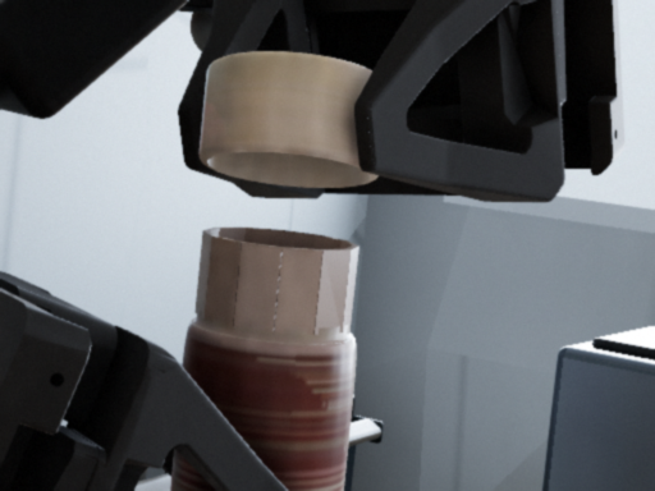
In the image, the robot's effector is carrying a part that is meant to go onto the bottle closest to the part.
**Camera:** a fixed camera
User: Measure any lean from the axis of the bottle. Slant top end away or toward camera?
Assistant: toward

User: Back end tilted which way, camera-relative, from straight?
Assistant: Away from the camera.

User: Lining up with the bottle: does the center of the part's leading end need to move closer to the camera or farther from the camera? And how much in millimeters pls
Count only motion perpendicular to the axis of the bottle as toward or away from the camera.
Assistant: Unclear from this view: probably between 4.0 mm closer and 7.0 mm farther. I'd look again from closer, or from another side.
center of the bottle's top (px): (281, 237)
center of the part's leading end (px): (288, 171)
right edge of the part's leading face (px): (379, 179)
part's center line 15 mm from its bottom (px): (295, 104)
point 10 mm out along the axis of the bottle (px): (285, 192)
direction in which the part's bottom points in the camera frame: [-0.09, 0.99, -0.14]
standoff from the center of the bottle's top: 14.7 mm
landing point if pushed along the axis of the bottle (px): (282, 237)
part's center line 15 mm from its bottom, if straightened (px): (295, 102)
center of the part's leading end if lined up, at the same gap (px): (287, 171)
